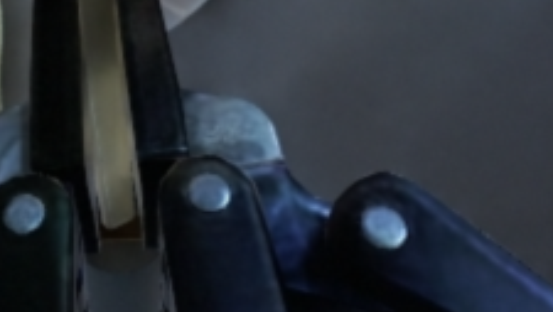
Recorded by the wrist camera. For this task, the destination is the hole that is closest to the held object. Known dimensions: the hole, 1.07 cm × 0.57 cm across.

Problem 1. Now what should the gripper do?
Roll the held object 26° clockwise, as seen from its rear end. Then slide it straight in.

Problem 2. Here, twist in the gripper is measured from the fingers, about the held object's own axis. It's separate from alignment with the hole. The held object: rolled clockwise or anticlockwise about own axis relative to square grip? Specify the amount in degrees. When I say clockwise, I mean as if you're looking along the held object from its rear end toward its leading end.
Anticlockwise, 22°

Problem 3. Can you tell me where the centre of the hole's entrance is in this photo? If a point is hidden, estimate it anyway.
(118, 226)

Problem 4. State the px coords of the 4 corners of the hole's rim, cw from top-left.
(93, 215), (141, 214), (143, 238), (94, 239)

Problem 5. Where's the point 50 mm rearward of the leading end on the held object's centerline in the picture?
(104, 71)

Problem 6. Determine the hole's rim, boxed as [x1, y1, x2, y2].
[93, 214, 143, 239]

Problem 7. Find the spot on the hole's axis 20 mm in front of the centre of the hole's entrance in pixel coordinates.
(115, 172)

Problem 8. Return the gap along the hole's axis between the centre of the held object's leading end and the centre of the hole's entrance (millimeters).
2.1 mm

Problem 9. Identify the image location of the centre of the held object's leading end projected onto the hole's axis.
(117, 221)

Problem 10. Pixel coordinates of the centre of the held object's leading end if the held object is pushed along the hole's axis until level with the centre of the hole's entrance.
(118, 226)
